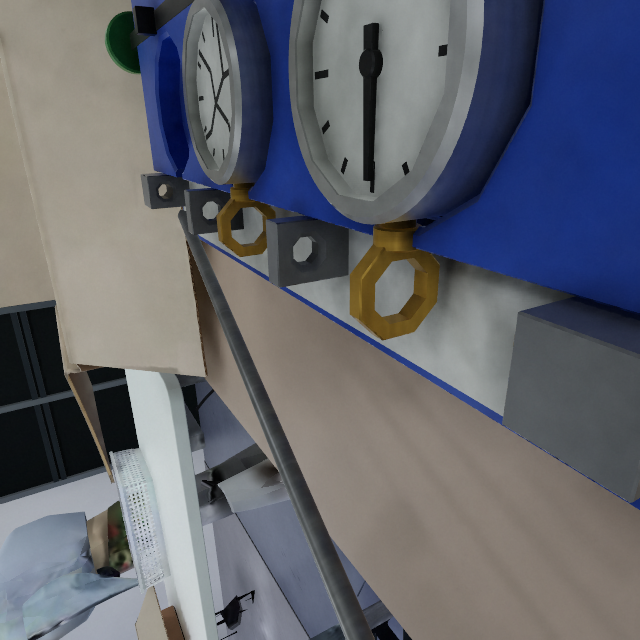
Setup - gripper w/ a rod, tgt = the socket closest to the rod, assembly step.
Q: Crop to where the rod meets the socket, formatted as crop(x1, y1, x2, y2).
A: crop(130, 170, 230, 270)
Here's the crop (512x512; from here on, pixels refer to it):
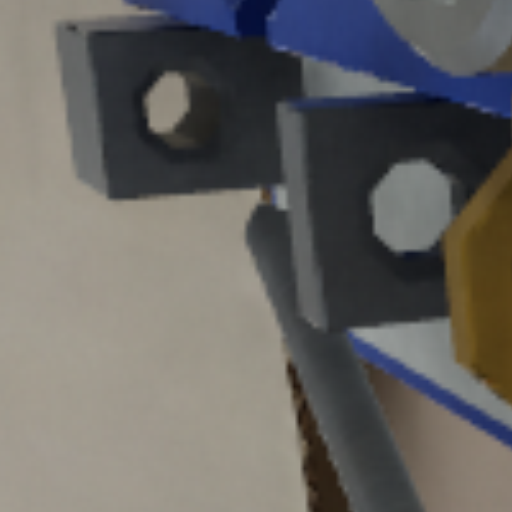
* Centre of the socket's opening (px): (187, 111)
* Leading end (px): (263, 210)
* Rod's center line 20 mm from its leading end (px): (306, 312)
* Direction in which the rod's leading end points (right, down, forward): [-0.38, -0.59, 0.71]
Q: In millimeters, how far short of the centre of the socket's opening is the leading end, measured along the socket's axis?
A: Can't tell exactly from nearly end-on: roughly 0 to 22 mm. A side view would settle it.
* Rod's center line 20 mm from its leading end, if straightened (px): (325, 242)
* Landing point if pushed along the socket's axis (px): (229, 193)
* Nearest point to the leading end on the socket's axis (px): (219, 125)
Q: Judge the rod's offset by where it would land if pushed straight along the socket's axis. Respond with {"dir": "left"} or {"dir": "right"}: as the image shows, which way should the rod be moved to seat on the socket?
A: {"dir": "left"}
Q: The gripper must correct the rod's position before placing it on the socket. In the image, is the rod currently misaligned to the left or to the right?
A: To the right
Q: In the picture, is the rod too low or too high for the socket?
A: It's too low in the picture.
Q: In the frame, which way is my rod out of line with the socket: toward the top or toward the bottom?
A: bottom
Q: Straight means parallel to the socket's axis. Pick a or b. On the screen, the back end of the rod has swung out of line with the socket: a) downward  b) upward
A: a
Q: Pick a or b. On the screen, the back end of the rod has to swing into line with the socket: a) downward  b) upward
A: b
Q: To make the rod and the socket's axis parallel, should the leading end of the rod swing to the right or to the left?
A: Left
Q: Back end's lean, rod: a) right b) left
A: b
